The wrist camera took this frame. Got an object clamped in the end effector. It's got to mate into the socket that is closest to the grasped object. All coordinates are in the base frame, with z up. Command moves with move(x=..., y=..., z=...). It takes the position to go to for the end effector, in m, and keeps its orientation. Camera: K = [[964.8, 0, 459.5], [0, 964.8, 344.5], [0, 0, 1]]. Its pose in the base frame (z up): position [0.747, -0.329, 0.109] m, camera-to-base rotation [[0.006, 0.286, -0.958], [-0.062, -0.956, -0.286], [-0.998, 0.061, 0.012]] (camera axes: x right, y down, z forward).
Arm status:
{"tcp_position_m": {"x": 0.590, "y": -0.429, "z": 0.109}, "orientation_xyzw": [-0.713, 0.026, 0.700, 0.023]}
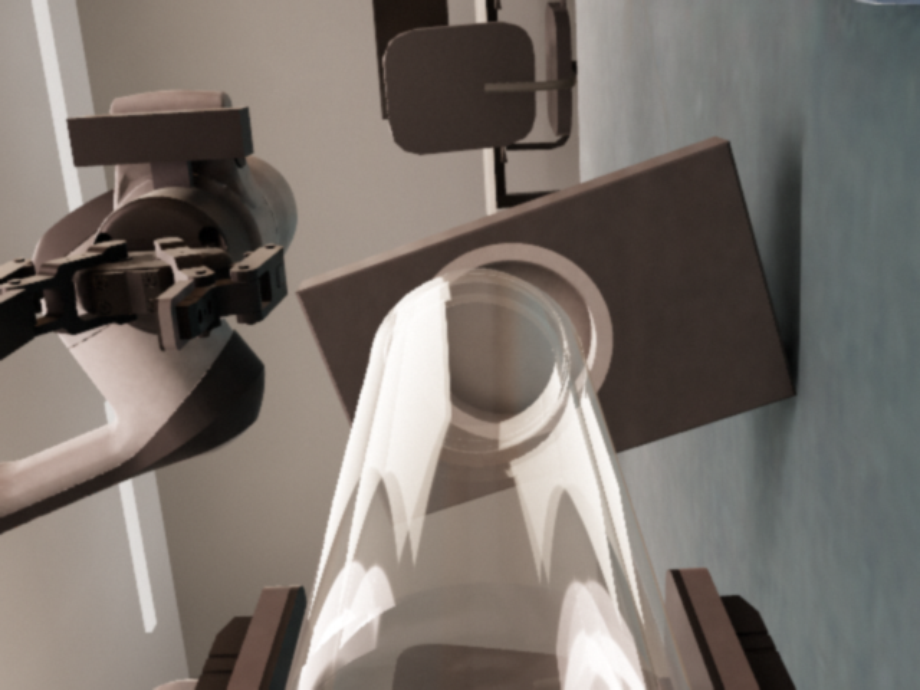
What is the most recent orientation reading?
[-0.713, 0.026, 0.700, 0.023]
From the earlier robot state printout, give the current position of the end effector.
{"x": 0.590, "y": -0.429, "z": 0.109}
